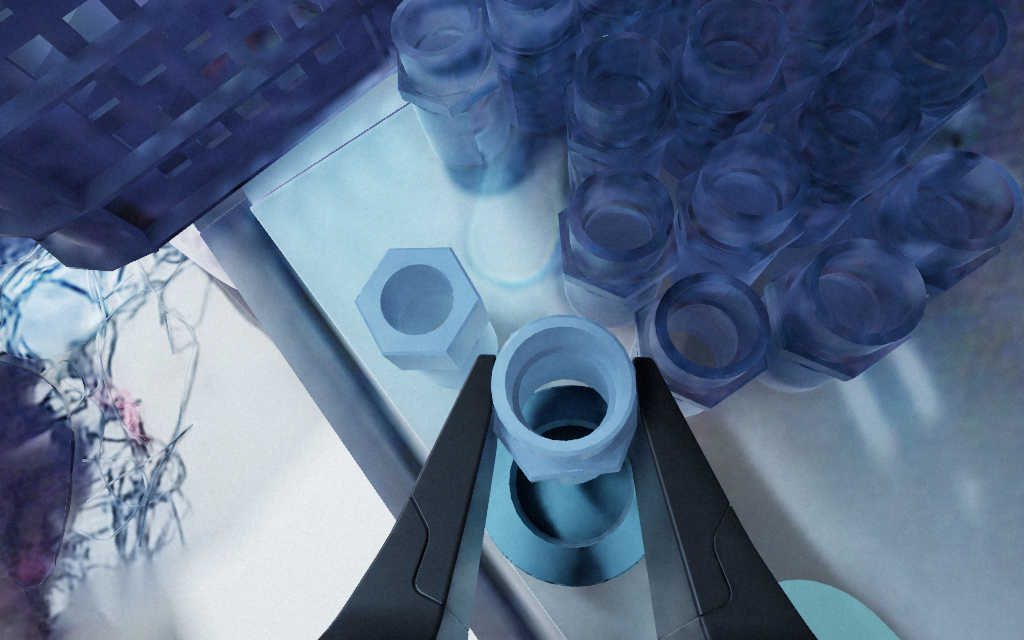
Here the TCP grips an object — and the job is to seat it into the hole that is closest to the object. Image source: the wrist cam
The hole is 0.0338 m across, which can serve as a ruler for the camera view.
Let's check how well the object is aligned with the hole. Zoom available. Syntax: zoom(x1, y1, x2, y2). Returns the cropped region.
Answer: zoom(360, 230, 770, 640)
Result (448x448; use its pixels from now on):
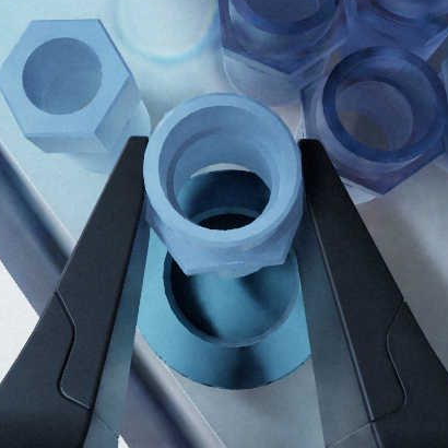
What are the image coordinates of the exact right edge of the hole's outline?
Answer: x=299, y=274
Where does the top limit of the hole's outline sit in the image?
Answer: x=228, y=206
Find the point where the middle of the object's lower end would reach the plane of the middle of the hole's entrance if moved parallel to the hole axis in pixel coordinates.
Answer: x=225, y=216
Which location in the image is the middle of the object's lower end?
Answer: x=225, y=213
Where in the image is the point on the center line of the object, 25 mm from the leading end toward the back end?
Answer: x=223, y=196
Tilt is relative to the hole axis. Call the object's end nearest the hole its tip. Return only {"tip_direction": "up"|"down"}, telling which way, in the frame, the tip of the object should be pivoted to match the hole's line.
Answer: {"tip_direction": "up"}
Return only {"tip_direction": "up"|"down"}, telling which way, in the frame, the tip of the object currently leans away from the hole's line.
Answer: {"tip_direction": "down"}
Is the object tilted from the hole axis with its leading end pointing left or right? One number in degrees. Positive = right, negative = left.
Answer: -1
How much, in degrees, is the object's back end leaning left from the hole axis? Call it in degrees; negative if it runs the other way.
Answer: -1
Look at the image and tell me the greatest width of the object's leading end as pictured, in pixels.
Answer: 129 px
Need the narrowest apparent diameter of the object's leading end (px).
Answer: 126 px
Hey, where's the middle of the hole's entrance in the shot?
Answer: x=230, y=274
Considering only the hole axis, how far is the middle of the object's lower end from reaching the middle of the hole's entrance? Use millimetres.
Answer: Unclear from nearly end-on: about 0 to 11 mm. A look from the side would help.
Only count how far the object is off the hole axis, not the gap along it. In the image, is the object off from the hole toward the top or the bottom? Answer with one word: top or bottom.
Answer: top
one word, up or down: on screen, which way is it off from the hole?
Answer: up
